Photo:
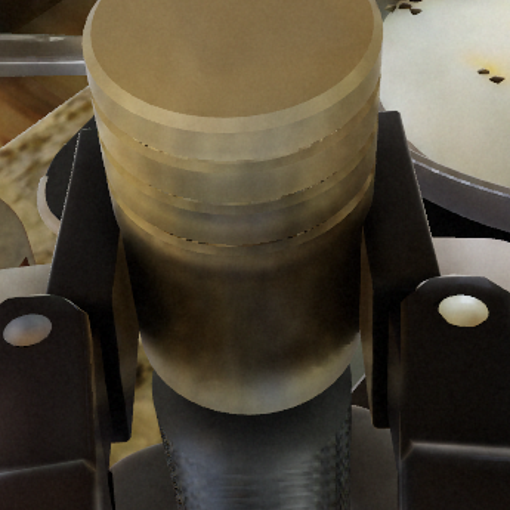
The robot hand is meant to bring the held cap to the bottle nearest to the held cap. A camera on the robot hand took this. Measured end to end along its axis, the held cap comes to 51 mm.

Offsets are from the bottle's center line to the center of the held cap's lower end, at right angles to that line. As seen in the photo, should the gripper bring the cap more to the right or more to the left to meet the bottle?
It should bring it more to the left.
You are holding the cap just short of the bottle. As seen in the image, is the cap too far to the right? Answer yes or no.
Yes
